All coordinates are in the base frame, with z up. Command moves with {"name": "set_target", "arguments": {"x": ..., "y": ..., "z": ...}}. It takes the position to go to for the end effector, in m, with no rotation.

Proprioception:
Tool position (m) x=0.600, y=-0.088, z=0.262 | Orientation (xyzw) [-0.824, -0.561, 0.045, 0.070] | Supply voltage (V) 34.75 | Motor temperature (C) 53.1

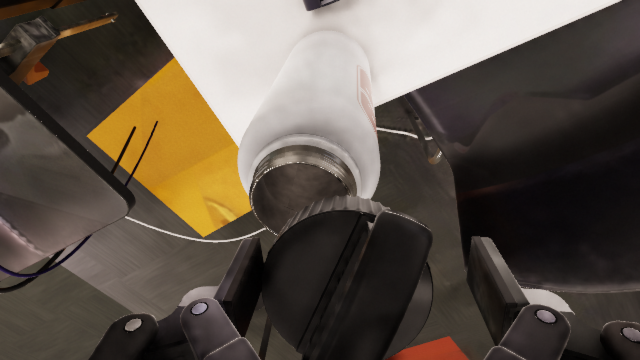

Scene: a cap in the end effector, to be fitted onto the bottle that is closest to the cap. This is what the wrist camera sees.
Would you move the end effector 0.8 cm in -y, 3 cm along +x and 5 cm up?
{"name": "set_target", "arguments": {"x": 0.630, "y": -0.096, "z": 0.312}}

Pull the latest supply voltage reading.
34.75 V

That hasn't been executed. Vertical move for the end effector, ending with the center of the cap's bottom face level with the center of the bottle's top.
{"name": "set_target", "arguments": {"x": 0.600, "y": -0.088, "z": 0.224}}
